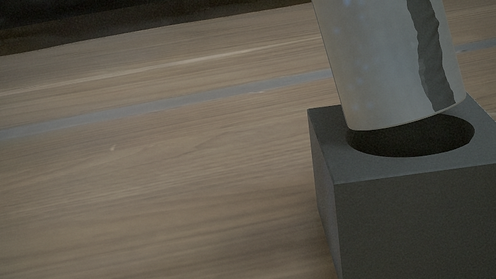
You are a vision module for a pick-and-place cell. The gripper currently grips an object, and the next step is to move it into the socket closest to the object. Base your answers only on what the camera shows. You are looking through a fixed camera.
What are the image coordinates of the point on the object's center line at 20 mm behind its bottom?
x=391, y=61
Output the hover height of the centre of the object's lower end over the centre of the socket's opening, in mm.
7.3 mm
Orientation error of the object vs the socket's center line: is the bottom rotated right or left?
right
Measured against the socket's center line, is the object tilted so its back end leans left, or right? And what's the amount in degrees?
left, 11°
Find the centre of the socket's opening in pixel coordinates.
x=409, y=133
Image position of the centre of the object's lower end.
x=405, y=112
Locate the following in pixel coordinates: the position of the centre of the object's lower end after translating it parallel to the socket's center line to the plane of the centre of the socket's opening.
x=406, y=130
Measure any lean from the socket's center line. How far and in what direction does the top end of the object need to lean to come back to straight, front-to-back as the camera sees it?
8° toward the camera
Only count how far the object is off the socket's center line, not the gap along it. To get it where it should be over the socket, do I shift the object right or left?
right
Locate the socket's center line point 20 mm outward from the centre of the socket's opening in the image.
x=405, y=82
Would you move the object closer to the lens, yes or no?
Yes
